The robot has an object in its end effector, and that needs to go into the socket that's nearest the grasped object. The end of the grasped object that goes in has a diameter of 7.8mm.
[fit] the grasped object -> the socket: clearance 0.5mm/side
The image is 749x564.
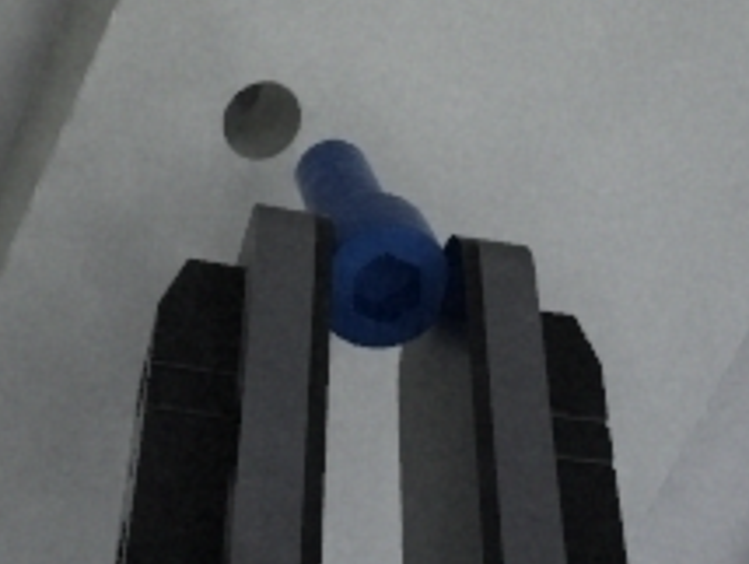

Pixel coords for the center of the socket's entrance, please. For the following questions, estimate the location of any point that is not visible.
(262, 121)
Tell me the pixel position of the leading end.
(331, 172)
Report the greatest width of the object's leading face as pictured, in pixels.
75
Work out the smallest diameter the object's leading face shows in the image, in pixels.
67
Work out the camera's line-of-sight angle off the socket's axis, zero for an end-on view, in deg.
29
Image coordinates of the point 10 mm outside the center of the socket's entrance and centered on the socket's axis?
(296, 153)
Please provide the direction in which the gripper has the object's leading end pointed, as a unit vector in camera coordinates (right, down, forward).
[-0.23, -0.43, 0.87]
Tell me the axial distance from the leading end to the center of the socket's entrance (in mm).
12.5
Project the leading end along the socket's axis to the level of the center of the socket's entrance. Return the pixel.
(287, 131)
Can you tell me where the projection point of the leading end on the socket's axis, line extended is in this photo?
(305, 162)
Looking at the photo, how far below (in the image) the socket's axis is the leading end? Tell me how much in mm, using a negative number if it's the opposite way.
+1.7
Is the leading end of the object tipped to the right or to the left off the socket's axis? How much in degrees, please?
12° right
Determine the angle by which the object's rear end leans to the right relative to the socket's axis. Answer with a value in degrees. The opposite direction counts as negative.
-12
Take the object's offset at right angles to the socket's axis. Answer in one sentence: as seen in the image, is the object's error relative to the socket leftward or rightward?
Its error is rightward.
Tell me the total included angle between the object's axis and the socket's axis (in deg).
12
